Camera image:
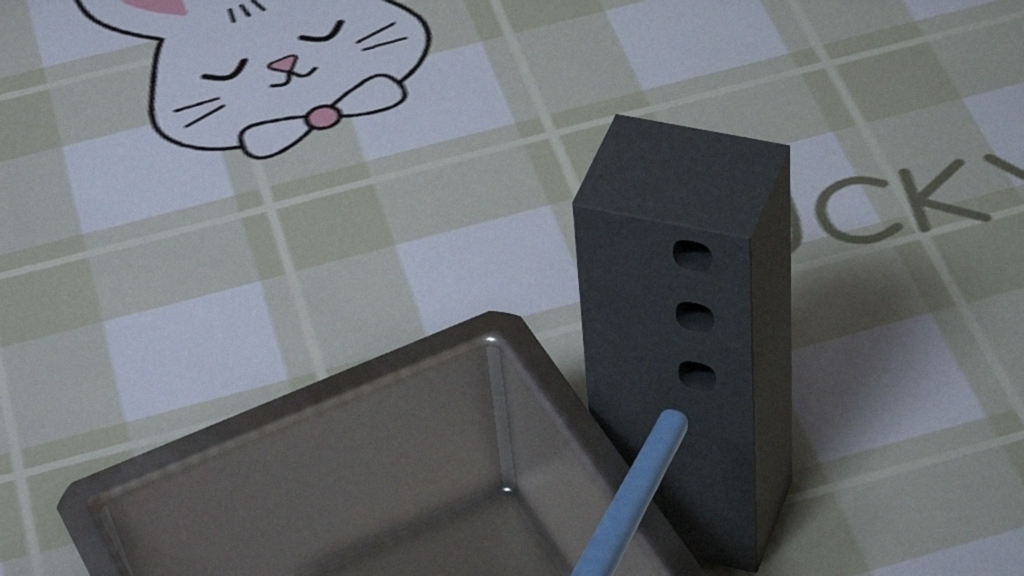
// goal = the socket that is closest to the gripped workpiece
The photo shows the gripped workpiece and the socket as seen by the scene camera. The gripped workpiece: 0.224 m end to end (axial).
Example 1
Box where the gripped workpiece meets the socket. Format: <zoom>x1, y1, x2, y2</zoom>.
<zoom>540, 236, 880, 576</zoom>
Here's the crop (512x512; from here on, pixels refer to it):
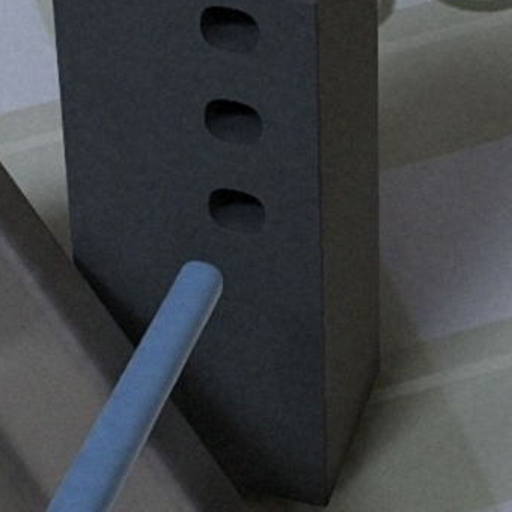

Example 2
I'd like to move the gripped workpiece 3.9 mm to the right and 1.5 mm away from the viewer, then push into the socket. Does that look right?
No. That move goes the wrong way. Swing the gripped workpiece's rear end 4° to the right and 3° away from the viewer, pivoting on its leading end. Move the gripped workpiece 3.9 mm to the left and 1.5 mm away from the viewer. Then slide it straight in.

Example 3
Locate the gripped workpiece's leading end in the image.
(205,273)

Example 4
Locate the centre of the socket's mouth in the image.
(233,122)

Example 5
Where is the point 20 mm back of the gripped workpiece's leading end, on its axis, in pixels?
(142,390)

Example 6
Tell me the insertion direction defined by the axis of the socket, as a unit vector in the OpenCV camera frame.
[0.34, -0.68, 0.65]

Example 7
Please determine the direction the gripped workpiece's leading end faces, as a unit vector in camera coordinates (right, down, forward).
[0.38, -0.61, 0.69]

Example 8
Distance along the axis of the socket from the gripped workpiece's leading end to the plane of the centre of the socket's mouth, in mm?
24.1 mm

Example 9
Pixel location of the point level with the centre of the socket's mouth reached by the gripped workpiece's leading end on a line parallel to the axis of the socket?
(267,127)

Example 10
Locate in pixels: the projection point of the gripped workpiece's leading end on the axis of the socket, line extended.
(170,267)
